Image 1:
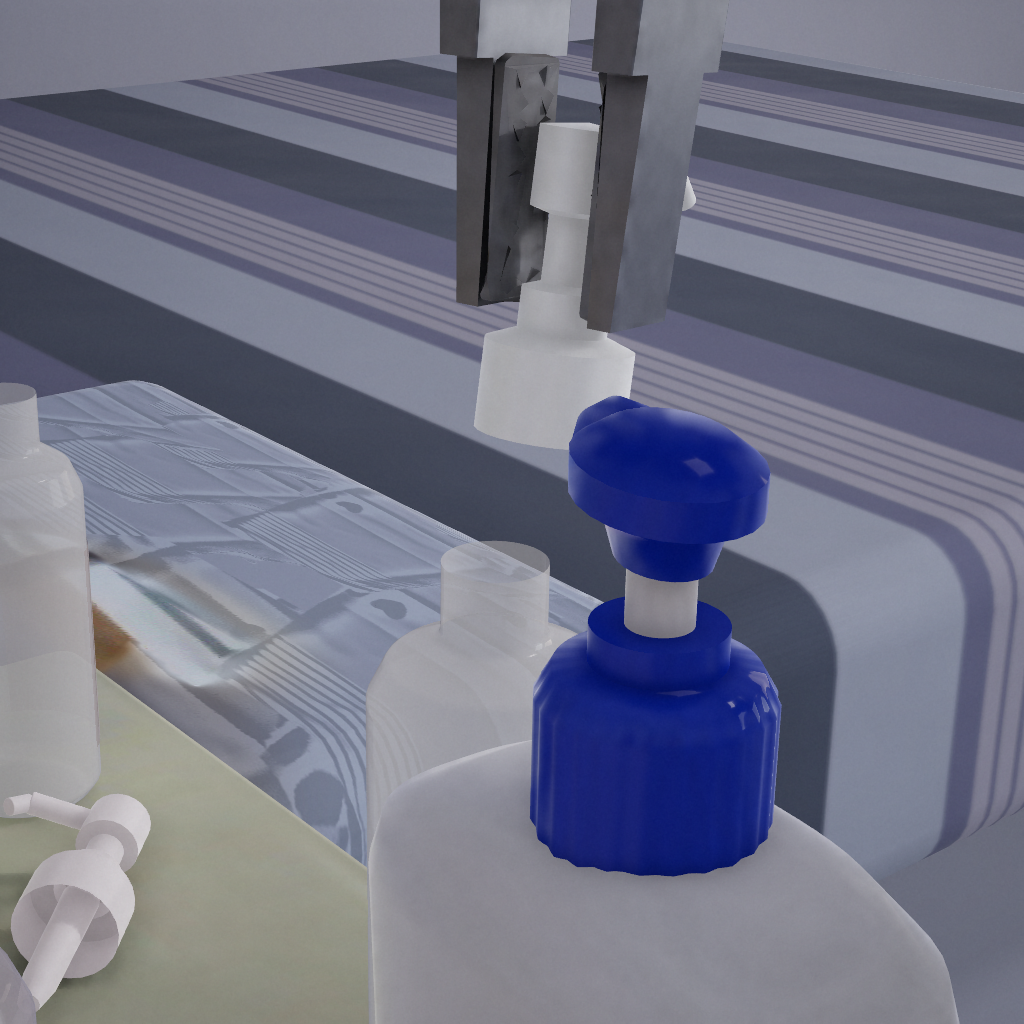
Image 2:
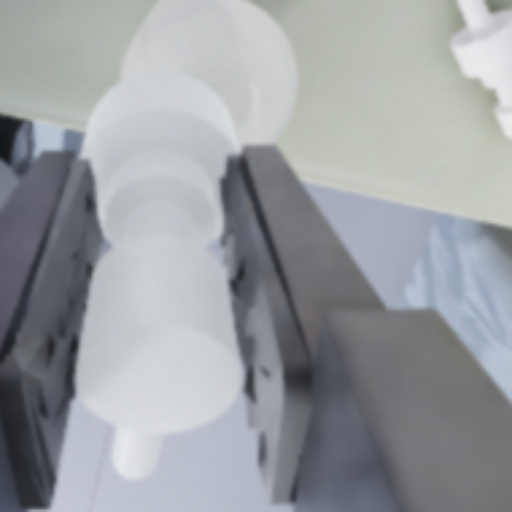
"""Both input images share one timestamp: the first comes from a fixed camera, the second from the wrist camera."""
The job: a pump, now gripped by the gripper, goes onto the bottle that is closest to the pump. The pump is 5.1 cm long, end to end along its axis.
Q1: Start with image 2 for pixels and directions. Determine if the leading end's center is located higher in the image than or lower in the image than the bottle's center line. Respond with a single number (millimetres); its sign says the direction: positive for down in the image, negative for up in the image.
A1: -1

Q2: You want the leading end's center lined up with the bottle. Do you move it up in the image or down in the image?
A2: Down

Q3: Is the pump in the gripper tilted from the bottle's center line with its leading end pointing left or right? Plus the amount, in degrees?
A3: 0 degrees

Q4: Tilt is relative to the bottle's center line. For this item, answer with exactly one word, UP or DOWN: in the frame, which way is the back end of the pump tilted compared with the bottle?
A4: DOWN

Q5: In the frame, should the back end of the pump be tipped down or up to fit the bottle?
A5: up
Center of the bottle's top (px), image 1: (494, 632)
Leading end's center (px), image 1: (548, 436)
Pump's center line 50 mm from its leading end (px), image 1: (596, 132)
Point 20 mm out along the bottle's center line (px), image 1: (495, 526)
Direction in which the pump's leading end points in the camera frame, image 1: [-0.15, 0.97, 0.20]
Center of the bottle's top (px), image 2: (212, 99)
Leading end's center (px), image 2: (161, 141)
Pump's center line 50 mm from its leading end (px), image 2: (153, 390)
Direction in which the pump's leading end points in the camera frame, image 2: [0.01, -0.59, 0.81]
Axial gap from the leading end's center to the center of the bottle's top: 39 mm
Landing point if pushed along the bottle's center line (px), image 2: (163, 95)
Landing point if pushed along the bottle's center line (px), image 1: (542, 651)

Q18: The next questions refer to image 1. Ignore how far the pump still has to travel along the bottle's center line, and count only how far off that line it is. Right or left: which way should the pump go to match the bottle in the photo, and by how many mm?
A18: Left, 8 mm

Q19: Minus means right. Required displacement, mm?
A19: 8 mm
